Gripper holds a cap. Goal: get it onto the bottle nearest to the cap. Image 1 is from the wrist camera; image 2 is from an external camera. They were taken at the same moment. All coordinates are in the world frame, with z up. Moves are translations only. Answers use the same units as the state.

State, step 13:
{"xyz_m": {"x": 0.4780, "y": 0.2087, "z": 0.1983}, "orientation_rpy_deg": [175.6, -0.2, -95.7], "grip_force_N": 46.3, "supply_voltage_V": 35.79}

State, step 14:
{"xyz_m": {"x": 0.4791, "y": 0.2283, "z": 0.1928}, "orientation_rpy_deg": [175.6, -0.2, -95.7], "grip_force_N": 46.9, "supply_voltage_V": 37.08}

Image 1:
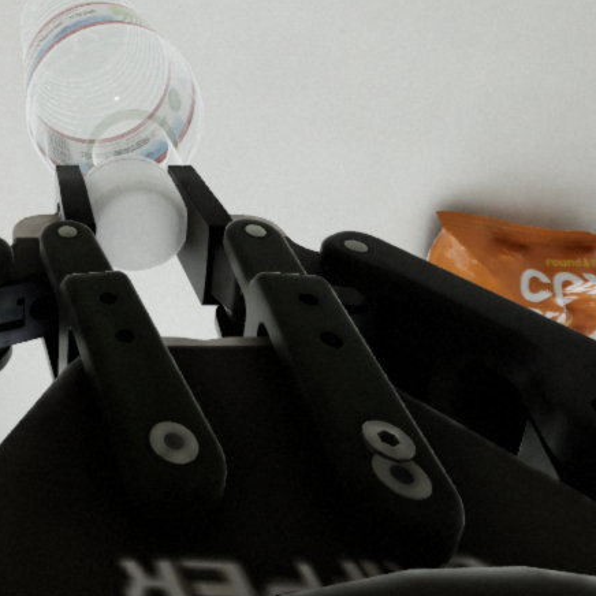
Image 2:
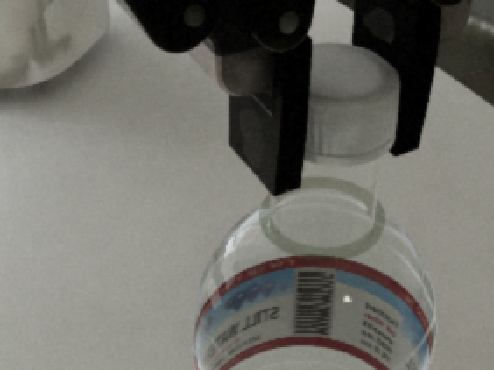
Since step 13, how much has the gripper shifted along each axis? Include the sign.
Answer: {"x": 0.0011, "y": 0.0196, "z": -0.0055}
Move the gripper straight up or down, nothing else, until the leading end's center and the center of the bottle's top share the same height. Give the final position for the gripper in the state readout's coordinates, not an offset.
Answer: {"x": 0.4791, "y": 0.2283, "z": 0.1742}
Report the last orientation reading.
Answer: [175.6, -0.2, -95.7]
